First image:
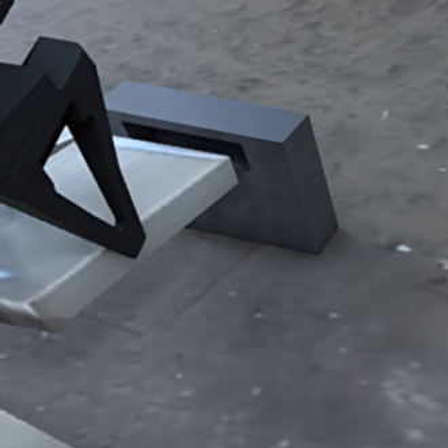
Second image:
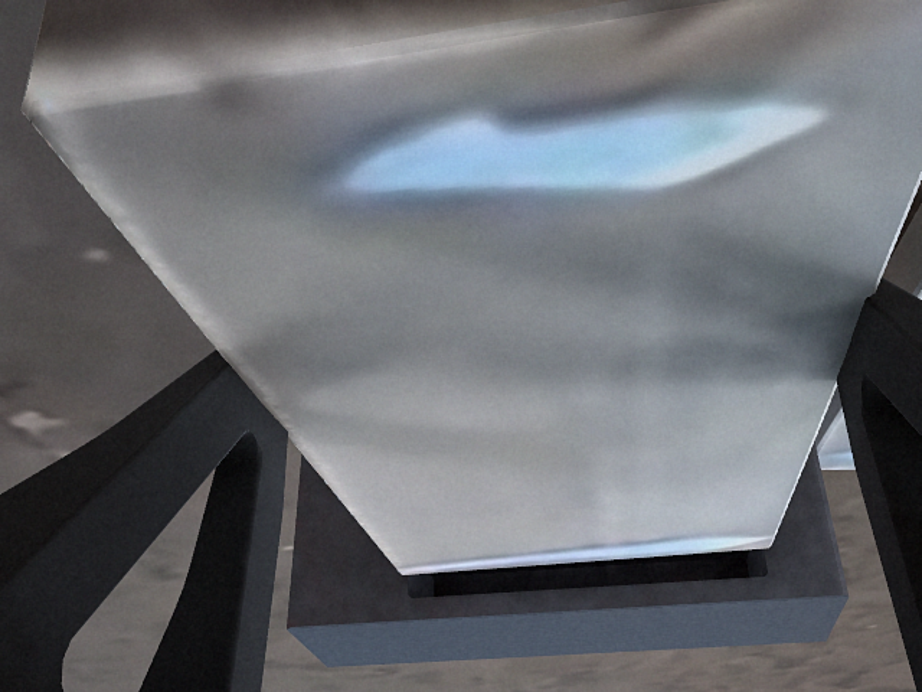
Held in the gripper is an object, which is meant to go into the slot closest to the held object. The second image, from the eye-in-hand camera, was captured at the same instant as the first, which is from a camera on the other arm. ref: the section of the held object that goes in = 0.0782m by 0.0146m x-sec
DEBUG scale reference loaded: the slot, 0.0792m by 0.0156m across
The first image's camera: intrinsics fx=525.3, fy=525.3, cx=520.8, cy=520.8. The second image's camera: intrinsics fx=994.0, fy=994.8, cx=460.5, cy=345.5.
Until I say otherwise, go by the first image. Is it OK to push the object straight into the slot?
Not yet. Swing the object's tail end 4° down in the image and 3° farther from the camera, pivoting on its leading end. Then guide it straight in.
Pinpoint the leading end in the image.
(175, 158)
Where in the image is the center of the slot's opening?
(186, 146)
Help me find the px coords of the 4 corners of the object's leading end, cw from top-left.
(109, 133), (230, 155), (239, 183), (123, 160)
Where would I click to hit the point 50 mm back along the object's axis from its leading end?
(120, 197)
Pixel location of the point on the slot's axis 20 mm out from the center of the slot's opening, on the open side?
(168, 163)
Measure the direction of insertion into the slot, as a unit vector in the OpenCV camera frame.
[0.25, -0.84, 0.48]
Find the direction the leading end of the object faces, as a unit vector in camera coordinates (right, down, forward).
[0.24, -0.80, 0.55]
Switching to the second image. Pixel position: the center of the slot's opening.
(581, 553)
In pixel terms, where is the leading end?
(576, 530)
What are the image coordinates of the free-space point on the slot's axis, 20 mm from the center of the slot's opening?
(575, 520)
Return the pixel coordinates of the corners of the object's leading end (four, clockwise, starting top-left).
(399, 511), (757, 483), (768, 550), (399, 576)
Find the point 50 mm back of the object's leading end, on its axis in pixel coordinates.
(557, 445)
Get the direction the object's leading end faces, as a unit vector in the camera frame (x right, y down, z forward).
[0.17, 0.45, 0.88]
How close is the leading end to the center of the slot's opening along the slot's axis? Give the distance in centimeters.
1.3 cm
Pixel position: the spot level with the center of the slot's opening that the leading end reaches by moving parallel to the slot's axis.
(580, 551)
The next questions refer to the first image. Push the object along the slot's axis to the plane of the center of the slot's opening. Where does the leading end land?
(187, 147)
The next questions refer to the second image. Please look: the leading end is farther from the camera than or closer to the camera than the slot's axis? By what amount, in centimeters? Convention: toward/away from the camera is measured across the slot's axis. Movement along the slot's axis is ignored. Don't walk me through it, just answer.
farther, 0.1 cm
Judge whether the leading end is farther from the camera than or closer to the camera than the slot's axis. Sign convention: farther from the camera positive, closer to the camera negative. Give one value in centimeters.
0.1
